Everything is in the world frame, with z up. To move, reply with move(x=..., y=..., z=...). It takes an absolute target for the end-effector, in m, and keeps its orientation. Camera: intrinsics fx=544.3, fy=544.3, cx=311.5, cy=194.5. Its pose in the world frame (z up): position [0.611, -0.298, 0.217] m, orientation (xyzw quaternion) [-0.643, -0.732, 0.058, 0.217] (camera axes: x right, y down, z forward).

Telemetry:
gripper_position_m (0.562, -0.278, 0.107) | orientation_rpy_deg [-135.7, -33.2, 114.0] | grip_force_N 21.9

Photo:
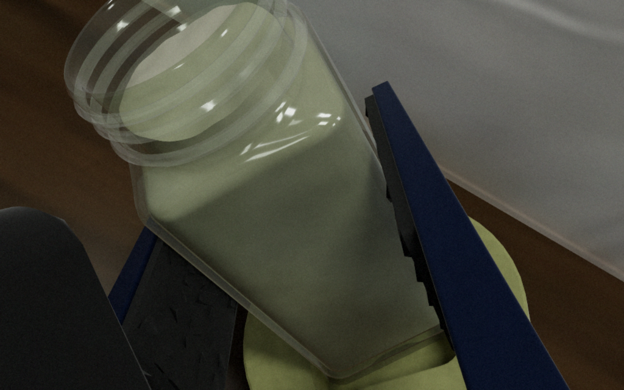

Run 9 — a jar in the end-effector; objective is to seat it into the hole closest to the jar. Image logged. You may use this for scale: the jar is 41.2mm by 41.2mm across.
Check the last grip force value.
21.9 N

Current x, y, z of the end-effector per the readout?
(0.562, -0.278, 0.107)

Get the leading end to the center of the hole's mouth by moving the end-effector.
move(x=0.566, y=-0.276, z=0.101)

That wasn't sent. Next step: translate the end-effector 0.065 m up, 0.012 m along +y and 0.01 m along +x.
move(x=0.572, y=-0.266, z=0.172)
